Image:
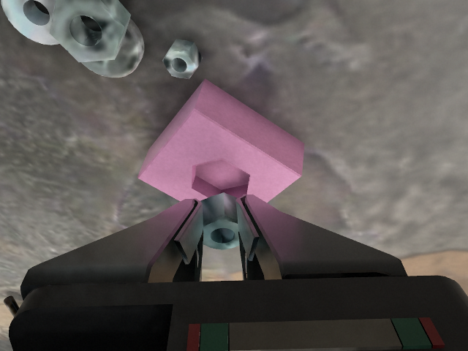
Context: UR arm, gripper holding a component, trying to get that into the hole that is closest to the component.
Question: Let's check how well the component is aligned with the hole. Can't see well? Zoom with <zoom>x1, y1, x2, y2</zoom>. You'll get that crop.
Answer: <zoom>160, 130, 310, 280</zoom>
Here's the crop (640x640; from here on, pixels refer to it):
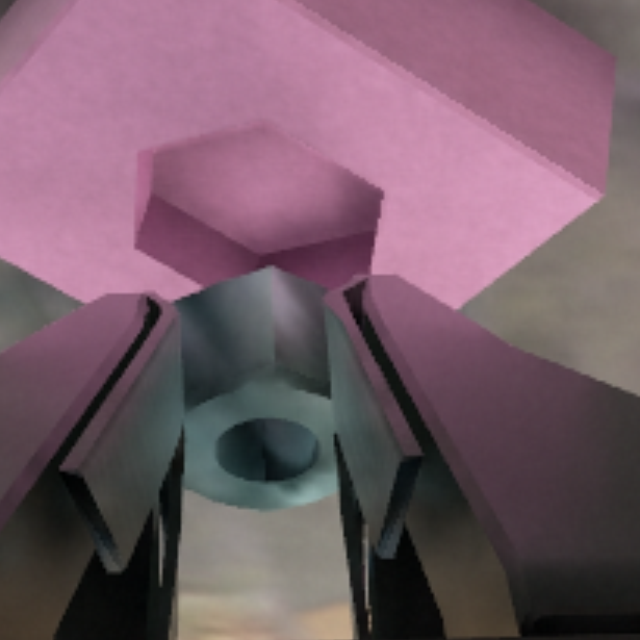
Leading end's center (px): (264, 337)
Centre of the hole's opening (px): (255, 220)
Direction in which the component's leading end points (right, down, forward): [-0.04, -0.72, 0.70]
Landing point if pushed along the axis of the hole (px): (289, 228)
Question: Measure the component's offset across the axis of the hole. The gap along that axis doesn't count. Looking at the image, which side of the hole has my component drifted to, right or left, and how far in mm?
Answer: Right, 3 mm
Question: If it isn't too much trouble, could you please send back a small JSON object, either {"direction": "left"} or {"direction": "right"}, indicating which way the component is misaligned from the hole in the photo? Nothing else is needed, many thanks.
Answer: {"direction": "right"}
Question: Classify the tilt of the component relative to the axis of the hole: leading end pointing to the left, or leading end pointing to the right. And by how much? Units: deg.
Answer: 11.1° left
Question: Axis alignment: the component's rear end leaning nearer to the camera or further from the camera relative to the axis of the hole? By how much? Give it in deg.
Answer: 2.6° nearer
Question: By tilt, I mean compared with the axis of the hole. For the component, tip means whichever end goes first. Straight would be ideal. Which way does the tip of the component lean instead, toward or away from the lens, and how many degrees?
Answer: Away from the lens, 2.6°
